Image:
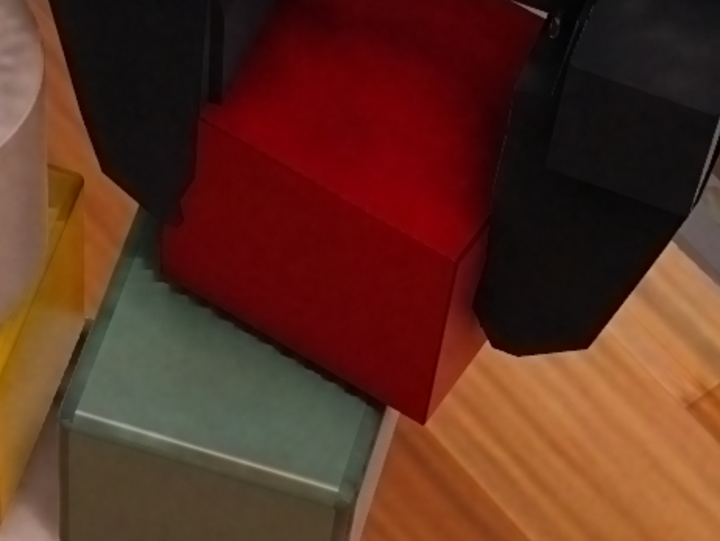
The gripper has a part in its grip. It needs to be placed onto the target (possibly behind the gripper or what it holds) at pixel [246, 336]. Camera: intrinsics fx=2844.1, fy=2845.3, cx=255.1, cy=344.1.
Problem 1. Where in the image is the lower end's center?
(367, 250)

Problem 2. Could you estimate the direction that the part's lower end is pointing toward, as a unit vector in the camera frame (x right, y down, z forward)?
[-0.05, 0.53, 0.85]

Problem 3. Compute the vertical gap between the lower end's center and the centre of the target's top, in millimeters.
1.5 mm

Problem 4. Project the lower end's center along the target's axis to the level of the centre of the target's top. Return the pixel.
(365, 258)

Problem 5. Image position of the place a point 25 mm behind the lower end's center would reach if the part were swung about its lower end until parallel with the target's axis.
(390, 102)

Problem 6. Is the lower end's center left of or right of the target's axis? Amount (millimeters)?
right, 10.8 mm

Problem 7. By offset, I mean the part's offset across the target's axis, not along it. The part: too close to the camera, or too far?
Too far

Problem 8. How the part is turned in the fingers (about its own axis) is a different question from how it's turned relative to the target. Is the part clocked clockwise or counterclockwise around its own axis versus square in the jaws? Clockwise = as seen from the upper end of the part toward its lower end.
clockwise

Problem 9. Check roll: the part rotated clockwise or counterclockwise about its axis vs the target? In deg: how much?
clockwise, 16°

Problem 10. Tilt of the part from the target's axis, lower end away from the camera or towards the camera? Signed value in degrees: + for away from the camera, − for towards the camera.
0
